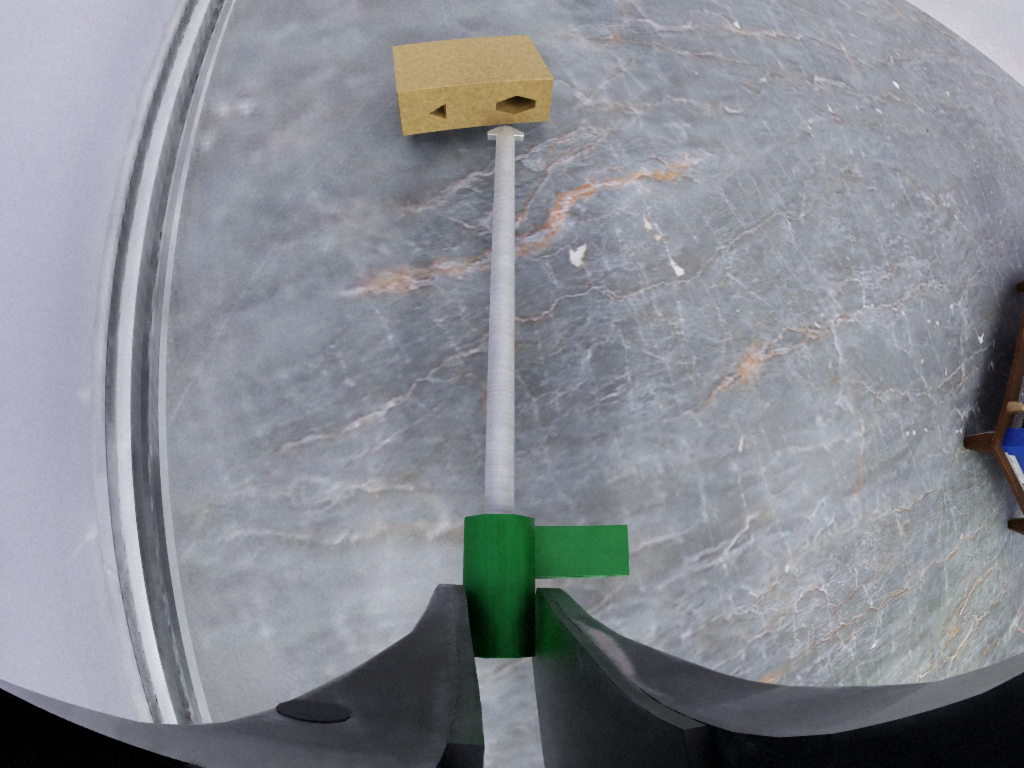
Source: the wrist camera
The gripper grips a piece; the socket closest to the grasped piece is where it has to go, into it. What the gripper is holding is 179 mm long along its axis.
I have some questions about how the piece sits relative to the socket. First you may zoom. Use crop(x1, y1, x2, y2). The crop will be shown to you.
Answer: crop(450, 80, 580, 210)
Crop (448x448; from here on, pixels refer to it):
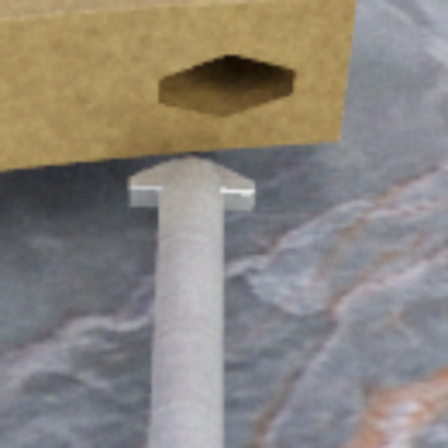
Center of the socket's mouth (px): [227, 86]
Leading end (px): [191, 167]
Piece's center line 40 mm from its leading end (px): [186, 394]
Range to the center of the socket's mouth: 20.2 cm
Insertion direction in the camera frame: [-0.21, -0.88, 0.41]
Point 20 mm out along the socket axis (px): [268, 184]
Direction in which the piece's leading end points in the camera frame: [0.00, -0.90, 0.44]
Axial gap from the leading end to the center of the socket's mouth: 3.0 mm
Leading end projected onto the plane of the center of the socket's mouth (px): [186, 153]

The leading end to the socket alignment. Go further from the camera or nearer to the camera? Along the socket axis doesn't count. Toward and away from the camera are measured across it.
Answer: Nearer

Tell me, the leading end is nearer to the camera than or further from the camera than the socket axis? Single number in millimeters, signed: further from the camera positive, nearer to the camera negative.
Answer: 7.2

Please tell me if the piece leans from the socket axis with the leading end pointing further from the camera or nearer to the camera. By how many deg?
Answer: Further, 5 degrees

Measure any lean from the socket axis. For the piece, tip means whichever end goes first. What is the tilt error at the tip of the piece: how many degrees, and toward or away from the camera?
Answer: 5° away from the camera

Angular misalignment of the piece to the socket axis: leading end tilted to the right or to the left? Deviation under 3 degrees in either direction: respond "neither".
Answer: Right

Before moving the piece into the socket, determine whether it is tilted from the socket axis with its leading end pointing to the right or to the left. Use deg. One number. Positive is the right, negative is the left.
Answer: 12
